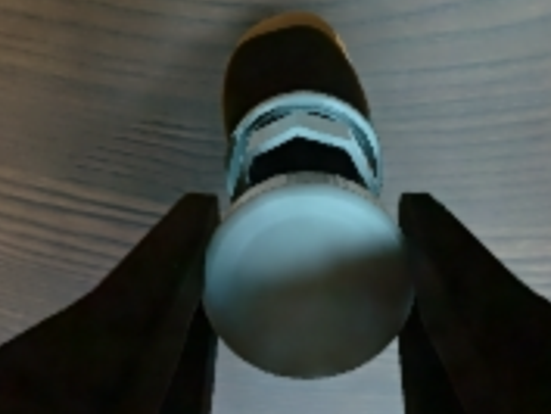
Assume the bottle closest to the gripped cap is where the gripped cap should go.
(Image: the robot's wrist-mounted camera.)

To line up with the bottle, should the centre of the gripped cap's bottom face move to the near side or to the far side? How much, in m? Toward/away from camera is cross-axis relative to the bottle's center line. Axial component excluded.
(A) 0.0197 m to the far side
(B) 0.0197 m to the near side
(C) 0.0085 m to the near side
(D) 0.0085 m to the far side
C
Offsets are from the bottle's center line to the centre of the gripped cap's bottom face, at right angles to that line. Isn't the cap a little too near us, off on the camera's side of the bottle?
No
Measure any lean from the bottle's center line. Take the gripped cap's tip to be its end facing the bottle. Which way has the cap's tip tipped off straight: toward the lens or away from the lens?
Away from the lens, by 13.8°.
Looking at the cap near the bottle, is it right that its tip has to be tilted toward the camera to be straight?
Yes
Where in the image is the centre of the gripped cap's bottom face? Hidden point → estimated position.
(307, 262)
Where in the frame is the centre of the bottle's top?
(304, 196)
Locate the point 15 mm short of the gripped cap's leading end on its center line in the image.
(307, 285)
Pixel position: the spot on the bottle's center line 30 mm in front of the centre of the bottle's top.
(306, 279)
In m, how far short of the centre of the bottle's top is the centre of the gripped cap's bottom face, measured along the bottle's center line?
0.0081 m
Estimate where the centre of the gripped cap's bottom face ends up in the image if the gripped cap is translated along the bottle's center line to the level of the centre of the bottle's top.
(306, 241)
